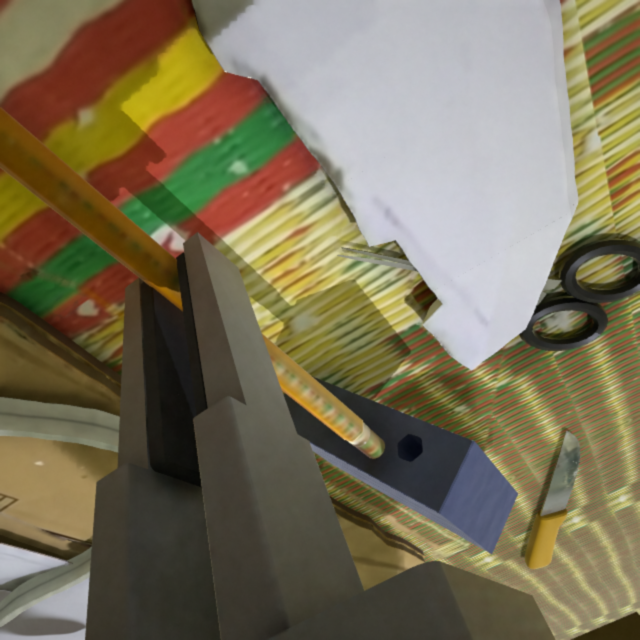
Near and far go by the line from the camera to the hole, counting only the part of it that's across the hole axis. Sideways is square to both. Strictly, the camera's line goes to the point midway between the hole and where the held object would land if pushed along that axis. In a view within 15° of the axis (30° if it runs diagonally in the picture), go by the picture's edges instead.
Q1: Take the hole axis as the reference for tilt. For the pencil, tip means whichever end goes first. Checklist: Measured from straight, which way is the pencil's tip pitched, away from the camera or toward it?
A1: The tip is pitched 6° toward the camera.

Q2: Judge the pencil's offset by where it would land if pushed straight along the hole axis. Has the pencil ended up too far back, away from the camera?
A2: Yes

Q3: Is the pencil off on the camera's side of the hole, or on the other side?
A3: the other side

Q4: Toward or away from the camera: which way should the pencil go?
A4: Toward the camera

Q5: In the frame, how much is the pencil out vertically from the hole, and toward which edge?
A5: 7.1 mm, toward the bottom edge

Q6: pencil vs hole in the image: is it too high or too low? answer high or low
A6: low

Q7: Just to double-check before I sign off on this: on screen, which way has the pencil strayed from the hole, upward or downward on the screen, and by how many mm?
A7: Downward, 7.1 mm
